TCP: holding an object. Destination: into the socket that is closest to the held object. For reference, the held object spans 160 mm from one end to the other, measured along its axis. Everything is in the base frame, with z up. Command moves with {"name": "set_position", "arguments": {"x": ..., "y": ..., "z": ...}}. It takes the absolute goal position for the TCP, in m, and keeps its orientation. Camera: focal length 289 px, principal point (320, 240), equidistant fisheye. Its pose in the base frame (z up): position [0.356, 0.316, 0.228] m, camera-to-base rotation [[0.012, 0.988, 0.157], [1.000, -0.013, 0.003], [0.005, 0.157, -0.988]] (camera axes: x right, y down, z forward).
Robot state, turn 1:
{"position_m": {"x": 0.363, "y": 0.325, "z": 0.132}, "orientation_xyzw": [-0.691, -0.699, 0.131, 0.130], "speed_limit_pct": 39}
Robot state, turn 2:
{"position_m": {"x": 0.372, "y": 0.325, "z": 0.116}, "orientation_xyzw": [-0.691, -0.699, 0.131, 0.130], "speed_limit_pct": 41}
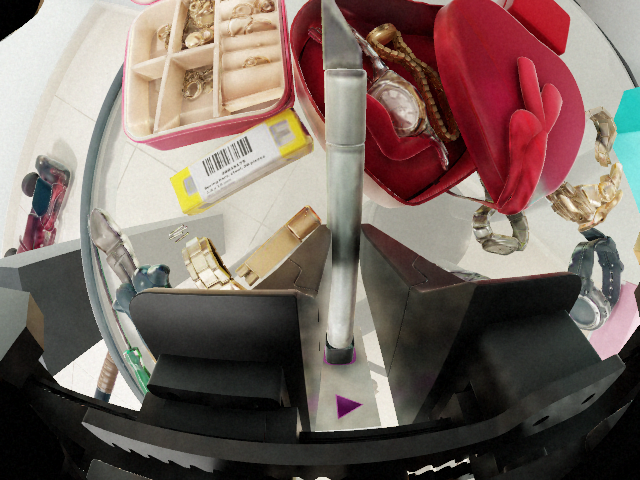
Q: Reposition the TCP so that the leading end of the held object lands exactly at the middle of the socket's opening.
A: {"name": "set_position", "arguments": {"x": 0.372, "y": 0.325, "z": 0.114}}

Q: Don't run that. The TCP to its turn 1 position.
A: {"name": "set_position", "arguments": {"x": 0.363, "y": 0.325, "z": 0.132}}
